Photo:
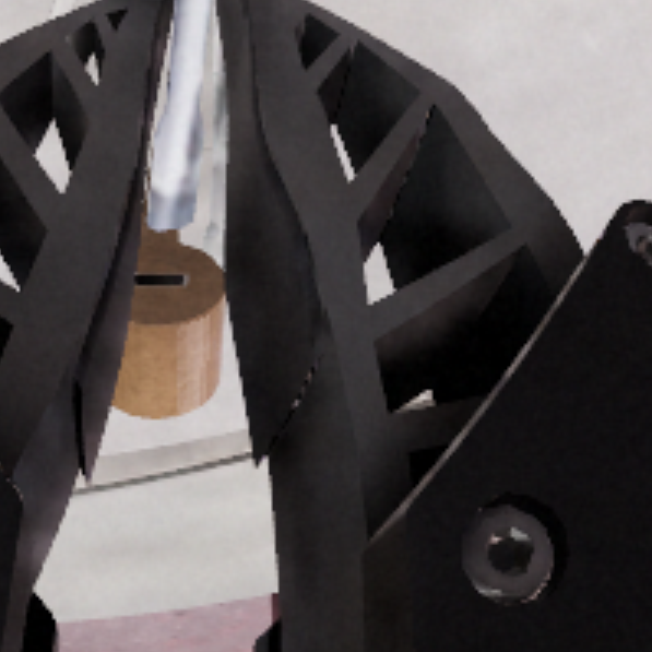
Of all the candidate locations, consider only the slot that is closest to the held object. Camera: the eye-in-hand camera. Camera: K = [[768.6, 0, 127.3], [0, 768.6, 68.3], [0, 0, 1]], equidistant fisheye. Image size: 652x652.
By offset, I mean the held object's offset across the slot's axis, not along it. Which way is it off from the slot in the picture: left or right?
Right
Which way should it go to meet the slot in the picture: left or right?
Left
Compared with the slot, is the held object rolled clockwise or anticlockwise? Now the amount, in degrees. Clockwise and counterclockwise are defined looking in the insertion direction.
Hard to tell from this view: probably between 8 degrees anticlockwise and 37 degrees anticlockwise. I'd look again from closer, or from another side.
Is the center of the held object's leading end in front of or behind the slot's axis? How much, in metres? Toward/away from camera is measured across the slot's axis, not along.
In front, 0.003 m
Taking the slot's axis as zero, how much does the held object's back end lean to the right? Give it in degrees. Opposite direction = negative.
4
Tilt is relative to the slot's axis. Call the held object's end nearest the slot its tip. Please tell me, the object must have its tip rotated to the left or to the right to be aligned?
To the right.
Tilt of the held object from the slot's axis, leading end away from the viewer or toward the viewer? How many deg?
Away, 7 degrees
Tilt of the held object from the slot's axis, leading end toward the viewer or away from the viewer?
Away
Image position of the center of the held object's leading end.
[169, 228]
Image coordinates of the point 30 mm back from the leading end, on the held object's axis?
[186, 68]
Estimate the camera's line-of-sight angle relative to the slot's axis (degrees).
52 degrees
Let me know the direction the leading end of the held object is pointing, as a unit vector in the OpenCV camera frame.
[-0.05, 0.87, 0.49]
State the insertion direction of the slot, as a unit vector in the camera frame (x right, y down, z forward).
[0.02, 0.93, 0.38]
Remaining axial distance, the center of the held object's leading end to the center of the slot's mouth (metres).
0.013 m
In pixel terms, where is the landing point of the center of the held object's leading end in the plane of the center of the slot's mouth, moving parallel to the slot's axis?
[169, 290]
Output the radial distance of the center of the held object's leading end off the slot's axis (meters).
0.004 m
